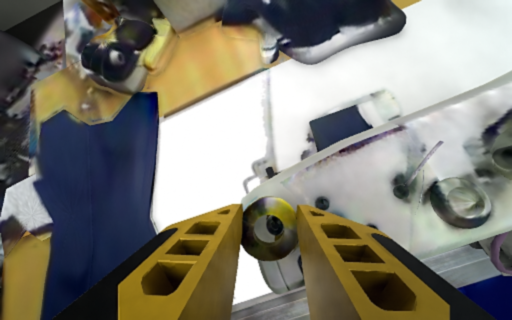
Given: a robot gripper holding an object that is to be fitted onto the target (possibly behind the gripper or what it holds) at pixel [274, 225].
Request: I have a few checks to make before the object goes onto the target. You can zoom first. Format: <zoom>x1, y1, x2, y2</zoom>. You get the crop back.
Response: <zoom>200, 170, 320, 290</zoom>
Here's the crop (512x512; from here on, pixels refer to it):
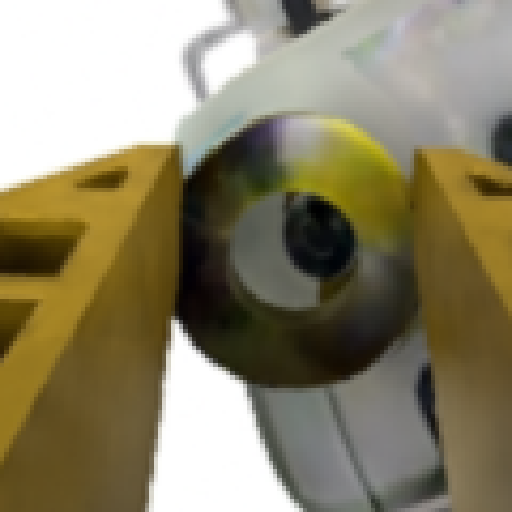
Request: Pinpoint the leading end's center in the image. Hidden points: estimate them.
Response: (291, 242)
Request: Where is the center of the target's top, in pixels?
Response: (319, 238)
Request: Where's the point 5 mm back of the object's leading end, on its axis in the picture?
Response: (290, 257)
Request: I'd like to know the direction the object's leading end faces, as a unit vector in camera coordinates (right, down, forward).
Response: [0.09, 0.01, 1.00]
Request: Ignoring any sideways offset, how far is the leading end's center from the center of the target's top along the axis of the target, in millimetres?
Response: Can't tell exactly when looking along the axis: probably 0 to 8 mm. A side view would settle it.
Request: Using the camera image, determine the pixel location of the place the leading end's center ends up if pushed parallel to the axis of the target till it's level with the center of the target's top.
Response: (294, 236)
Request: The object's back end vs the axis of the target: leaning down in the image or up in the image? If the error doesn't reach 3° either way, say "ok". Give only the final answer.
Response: Down
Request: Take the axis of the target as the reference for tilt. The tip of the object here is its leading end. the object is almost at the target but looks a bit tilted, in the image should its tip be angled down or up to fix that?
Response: its tip should be angled down.
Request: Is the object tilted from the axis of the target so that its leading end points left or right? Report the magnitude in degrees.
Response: Left, 4.3°
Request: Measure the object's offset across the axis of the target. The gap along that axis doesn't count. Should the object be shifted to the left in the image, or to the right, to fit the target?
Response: It should be shifted to the right.
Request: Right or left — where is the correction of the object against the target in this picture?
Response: Right
